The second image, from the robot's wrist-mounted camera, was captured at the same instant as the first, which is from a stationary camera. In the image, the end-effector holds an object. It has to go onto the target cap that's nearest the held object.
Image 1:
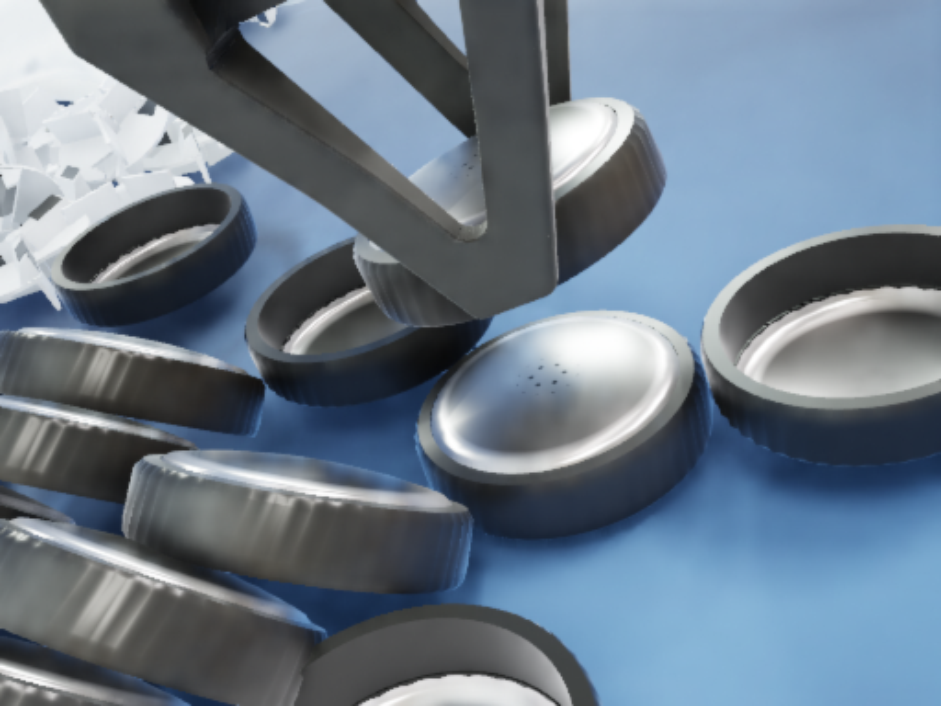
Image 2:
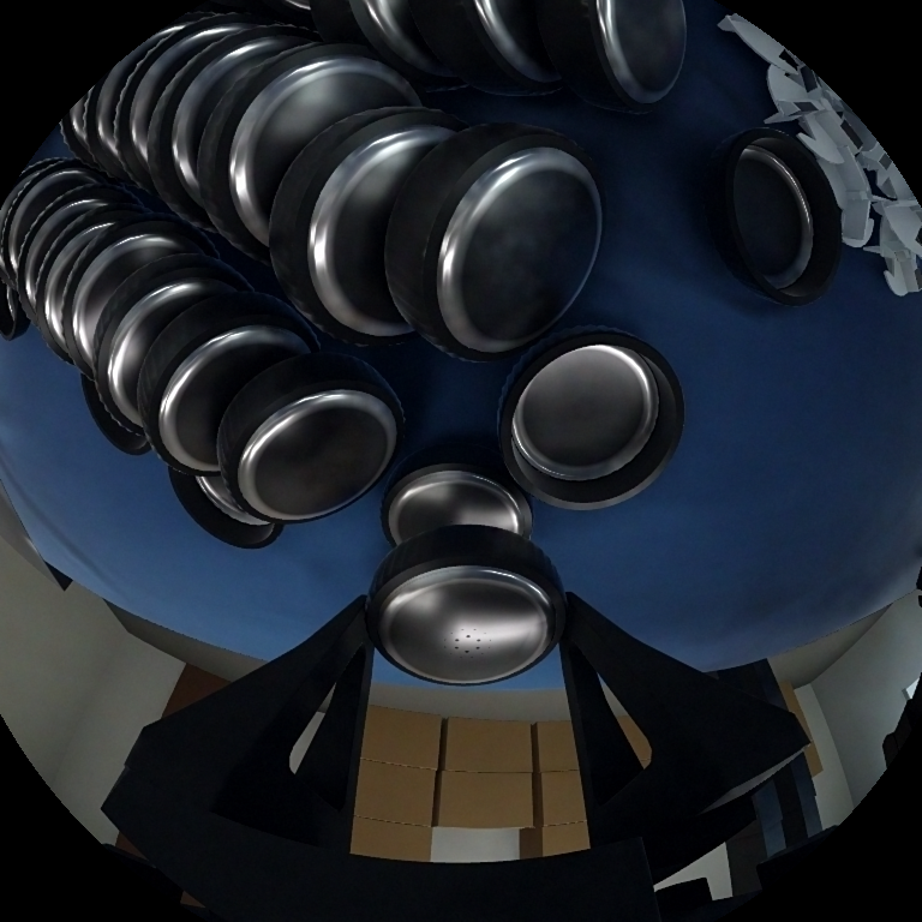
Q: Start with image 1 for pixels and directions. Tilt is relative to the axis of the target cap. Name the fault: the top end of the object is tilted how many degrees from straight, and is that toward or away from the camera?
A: 5 degrees away from the camera

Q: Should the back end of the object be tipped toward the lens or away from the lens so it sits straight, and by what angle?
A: Toward the lens, 5°

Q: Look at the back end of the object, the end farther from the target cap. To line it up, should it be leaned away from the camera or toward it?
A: Toward it

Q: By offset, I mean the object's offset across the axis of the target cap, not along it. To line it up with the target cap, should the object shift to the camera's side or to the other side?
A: the camera's side

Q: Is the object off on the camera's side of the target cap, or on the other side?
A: the other side

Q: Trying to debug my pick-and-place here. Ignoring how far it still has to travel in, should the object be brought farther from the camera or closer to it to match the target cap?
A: Closer

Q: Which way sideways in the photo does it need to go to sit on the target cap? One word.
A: left

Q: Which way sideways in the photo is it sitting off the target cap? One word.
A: right

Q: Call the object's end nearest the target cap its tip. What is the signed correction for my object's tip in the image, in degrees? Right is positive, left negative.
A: -9°

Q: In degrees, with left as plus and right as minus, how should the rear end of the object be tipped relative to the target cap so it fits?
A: -9°
